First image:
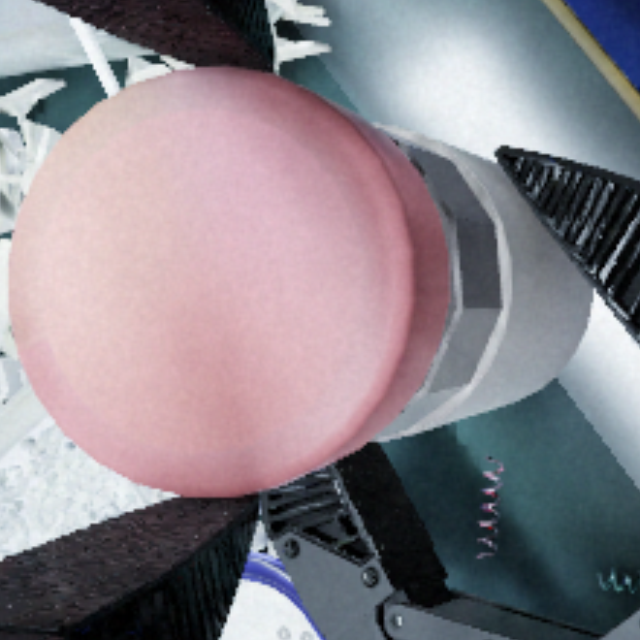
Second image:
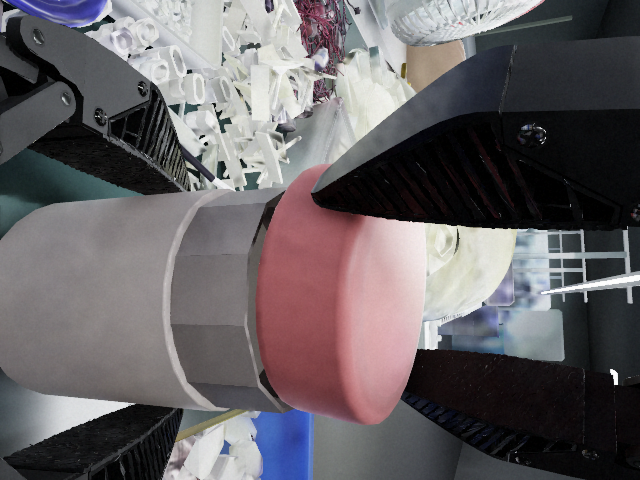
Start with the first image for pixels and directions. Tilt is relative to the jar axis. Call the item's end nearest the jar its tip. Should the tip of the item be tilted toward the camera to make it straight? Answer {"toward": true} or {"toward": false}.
{"toward": true}

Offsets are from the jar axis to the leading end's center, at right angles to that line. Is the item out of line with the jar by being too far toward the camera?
No
